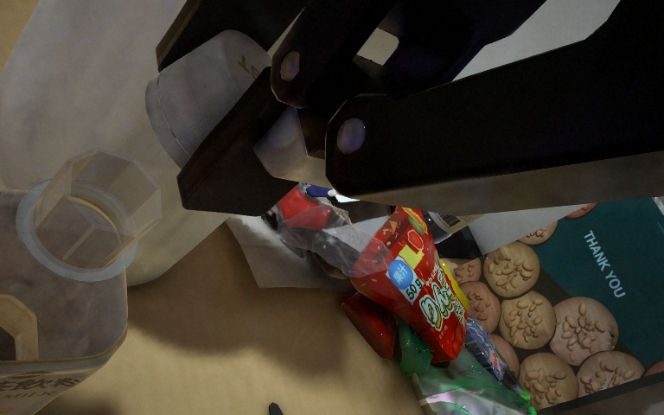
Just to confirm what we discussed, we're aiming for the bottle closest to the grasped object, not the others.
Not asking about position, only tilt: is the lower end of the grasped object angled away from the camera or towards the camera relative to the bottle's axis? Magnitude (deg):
7° towards

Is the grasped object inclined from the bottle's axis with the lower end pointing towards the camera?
Yes

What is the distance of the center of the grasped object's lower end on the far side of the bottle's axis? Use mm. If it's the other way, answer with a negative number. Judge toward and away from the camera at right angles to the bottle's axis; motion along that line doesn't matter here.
+6.9

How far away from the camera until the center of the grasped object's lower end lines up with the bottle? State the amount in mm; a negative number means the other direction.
-6.9
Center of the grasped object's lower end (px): (198, 132)
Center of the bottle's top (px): (116, 191)
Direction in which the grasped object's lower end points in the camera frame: [-0.82, 0.44, 0.38]
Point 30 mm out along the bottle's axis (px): (179, 123)
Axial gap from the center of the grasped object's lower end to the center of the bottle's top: 26.6 mm
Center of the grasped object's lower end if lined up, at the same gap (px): (171, 132)
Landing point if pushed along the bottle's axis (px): (144, 188)
